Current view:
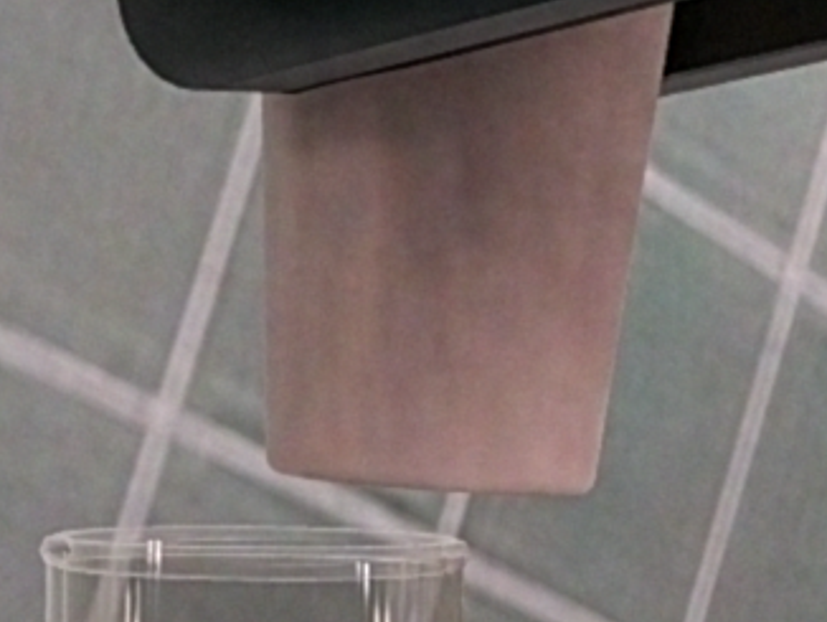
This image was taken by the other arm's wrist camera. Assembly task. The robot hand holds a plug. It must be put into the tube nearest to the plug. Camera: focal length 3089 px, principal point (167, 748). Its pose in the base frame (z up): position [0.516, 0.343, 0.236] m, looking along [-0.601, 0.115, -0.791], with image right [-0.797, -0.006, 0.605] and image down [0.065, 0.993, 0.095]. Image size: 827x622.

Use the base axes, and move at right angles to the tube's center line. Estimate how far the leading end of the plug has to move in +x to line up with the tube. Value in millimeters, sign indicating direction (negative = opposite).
+9
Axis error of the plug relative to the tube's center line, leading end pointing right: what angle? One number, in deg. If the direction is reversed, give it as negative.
-3
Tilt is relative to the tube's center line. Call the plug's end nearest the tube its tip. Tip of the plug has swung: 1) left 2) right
1
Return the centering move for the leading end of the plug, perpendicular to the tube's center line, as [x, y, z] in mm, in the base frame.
[9.5, 0.0, -1.2]
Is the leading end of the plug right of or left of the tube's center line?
Right
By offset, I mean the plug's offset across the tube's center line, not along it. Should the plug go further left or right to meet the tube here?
left
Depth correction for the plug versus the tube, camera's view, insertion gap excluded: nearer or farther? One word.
nearer
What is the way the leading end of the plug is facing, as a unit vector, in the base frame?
[0.03, 1.00, -0.05]
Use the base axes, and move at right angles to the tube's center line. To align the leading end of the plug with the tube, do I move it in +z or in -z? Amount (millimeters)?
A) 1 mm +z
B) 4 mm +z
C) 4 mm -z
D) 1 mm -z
D
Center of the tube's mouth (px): (254, 538)
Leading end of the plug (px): (428, 483)
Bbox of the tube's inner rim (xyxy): [70, 529, 438, 548]
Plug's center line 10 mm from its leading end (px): (444, 268)
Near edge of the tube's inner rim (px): (249, 548)
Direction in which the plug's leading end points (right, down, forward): [-0.06, 0.99, 0.14]
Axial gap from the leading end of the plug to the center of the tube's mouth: 2 mm
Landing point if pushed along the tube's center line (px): (427, 534)
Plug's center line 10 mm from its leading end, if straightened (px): (432, 267)
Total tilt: 3°
